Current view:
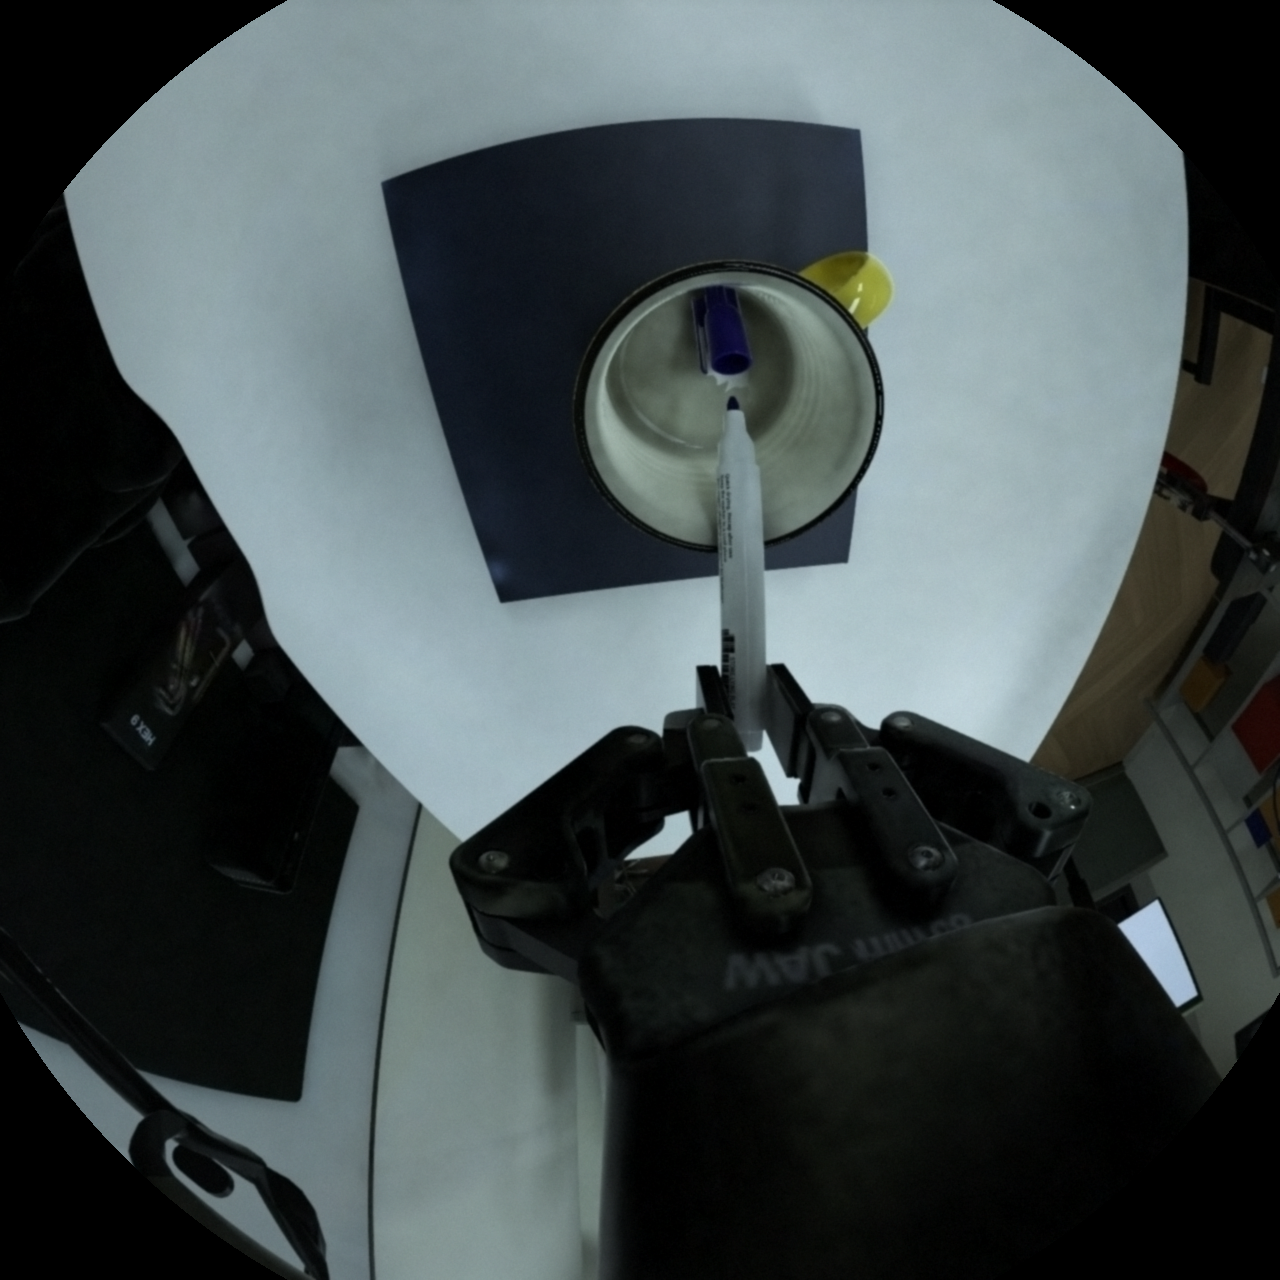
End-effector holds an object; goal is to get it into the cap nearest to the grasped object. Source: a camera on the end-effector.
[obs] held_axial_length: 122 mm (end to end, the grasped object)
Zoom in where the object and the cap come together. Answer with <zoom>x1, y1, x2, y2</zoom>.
<zoom>640, 300, 820, 480</zoom>
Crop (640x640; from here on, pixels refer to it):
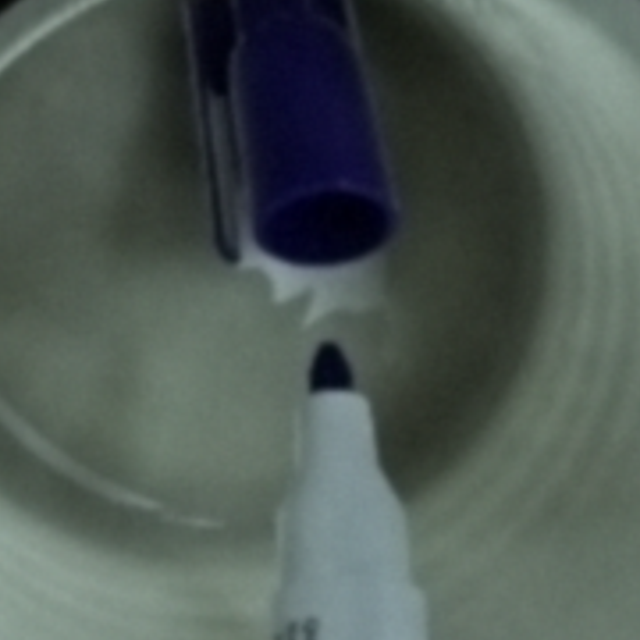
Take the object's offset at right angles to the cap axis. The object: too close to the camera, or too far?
Too close
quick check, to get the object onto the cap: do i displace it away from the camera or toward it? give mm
away from the camera, 3.5 mm
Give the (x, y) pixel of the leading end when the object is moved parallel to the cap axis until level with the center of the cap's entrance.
(305, 211)
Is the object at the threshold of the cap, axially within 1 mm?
no
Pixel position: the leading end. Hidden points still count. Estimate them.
(328, 342)
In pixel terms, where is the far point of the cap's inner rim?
(332, 262)
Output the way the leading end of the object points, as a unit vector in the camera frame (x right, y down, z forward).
[-0.01, -1.00, 0.02]
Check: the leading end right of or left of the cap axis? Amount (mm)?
1.8 mm left
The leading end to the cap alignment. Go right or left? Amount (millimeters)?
1.8 mm right
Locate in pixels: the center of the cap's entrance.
(326, 227)
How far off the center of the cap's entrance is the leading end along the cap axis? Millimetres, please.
16.9 mm
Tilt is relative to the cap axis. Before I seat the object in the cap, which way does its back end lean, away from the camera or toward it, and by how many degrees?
Away from the camera, by 4 degrees.
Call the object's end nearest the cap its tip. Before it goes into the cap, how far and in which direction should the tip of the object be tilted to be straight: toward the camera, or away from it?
4° away from the camera
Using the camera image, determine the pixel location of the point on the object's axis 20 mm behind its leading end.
(340, 520)
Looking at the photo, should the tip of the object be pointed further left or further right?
It should be pointed further left.
